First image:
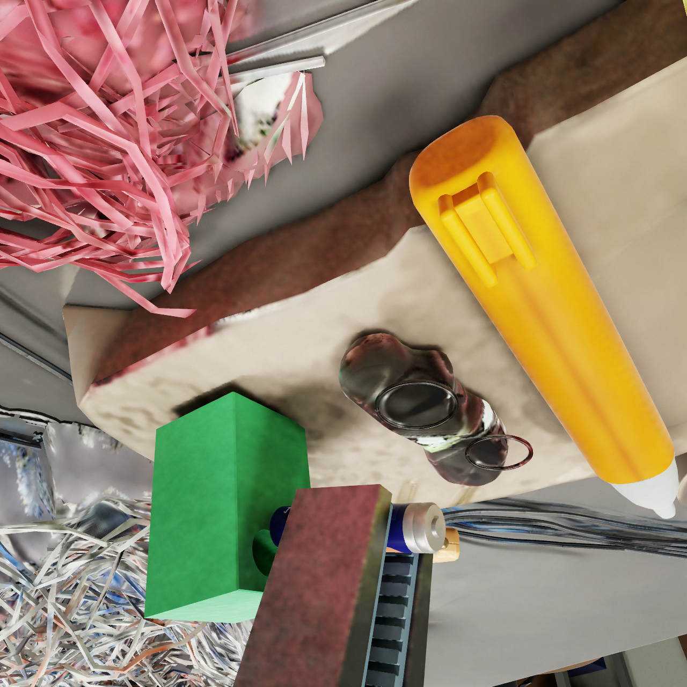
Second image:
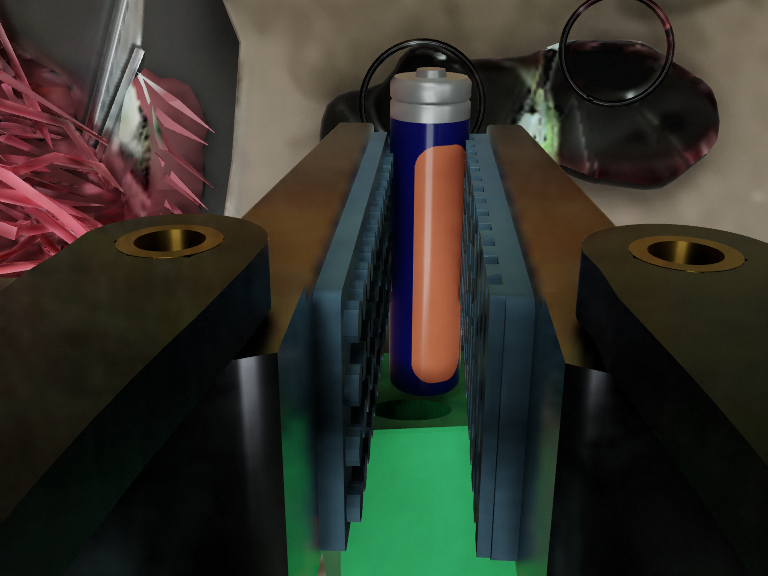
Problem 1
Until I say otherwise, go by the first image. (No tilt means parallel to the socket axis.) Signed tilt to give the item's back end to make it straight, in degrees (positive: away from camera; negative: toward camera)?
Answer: +7°
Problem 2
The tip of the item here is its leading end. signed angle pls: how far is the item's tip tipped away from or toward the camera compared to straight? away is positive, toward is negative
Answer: +7°
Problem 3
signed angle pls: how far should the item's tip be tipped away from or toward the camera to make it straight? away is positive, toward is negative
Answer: -7°
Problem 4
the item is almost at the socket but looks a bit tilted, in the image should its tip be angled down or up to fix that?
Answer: its tip should be angled down.
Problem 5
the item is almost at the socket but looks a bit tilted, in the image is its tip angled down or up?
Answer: its tip is angled up.
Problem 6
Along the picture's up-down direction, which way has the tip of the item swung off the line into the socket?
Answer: Upward
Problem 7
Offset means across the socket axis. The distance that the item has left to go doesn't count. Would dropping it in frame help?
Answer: Yes
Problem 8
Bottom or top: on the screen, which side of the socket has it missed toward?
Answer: top
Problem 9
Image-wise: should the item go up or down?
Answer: Down
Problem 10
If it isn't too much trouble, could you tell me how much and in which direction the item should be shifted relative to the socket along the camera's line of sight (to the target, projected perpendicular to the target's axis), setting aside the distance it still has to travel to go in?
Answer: 4.9 mm toward the camera
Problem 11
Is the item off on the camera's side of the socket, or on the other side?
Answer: the other side
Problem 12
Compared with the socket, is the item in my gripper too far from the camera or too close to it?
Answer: It's too far from the camera.
